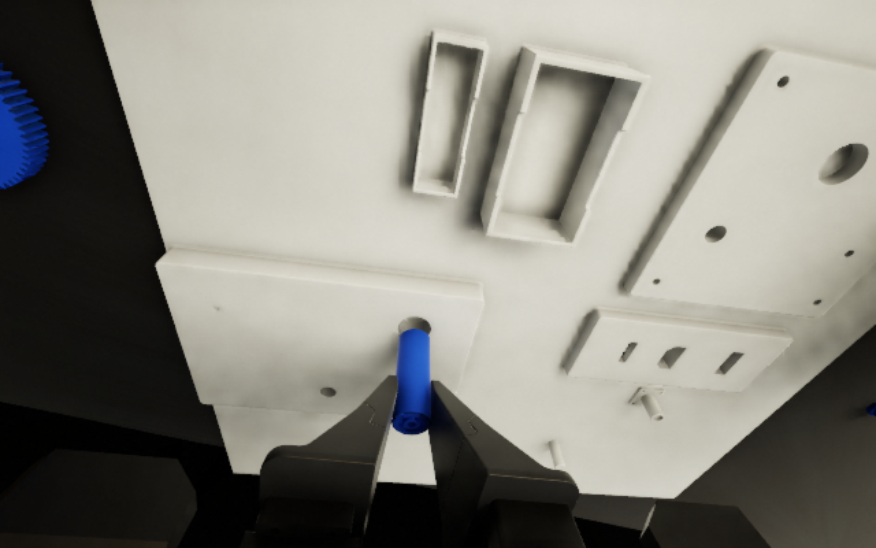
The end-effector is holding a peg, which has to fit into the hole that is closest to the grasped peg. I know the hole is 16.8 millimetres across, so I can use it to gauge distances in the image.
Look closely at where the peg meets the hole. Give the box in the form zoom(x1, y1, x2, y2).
zoom(330, 290, 500, 460)
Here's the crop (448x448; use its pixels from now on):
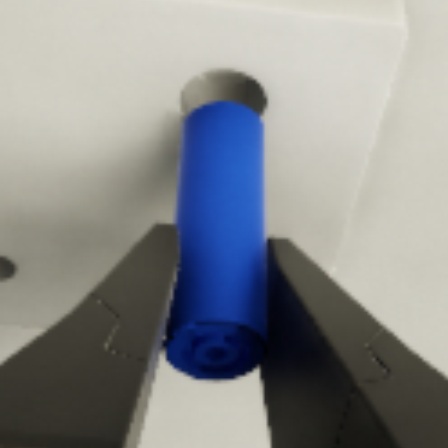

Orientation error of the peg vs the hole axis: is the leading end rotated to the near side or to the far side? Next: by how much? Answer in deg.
far side, 1°

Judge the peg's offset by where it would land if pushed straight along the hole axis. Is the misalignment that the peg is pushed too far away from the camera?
Yes
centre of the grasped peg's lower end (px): (223, 129)
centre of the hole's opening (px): (223, 102)
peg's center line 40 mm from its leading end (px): (217, 306)
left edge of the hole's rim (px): (179, 100)
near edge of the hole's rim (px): (224, 69)
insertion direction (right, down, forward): [-0.02, -0.60, 0.80]
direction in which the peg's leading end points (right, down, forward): [-0.03, -0.58, 0.81]
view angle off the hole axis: 45°
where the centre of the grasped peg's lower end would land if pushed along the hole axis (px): (223, 122)
